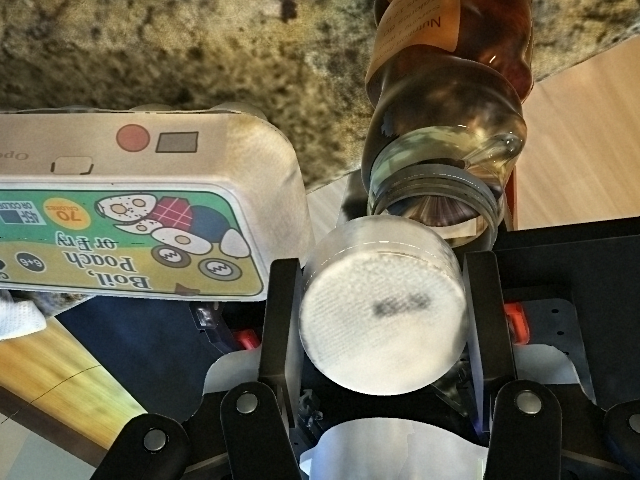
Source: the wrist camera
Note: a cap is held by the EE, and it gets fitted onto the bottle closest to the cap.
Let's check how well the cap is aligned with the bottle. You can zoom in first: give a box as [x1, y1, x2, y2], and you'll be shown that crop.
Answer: [260, 110, 560, 410]
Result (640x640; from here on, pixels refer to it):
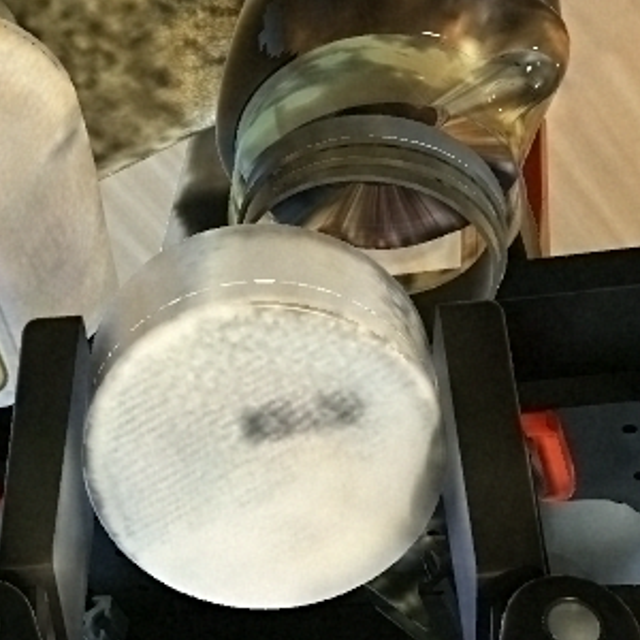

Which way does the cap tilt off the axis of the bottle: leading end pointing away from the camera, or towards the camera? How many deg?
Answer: 22.0 degrees away

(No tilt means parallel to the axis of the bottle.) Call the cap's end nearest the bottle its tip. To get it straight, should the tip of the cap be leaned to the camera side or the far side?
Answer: Lean it 22.0° to the camera side.

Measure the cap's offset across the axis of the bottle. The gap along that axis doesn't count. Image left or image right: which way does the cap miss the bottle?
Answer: Image left

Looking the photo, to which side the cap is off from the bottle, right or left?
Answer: Left

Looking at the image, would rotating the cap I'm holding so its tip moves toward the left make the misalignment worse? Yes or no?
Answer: Yes

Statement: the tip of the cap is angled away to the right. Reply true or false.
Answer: false

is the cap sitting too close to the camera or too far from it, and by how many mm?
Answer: too far from the camera, 1.0 mm
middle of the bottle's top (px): (366,271)
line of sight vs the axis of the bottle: 45.9 degrees
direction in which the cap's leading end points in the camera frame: [0.06, -0.42, 0.91]
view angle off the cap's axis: 29.0 degrees

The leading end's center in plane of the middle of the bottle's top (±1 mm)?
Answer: no
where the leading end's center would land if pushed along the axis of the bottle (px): (278,265)
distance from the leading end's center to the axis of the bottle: 11.3 mm
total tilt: 22.9 degrees
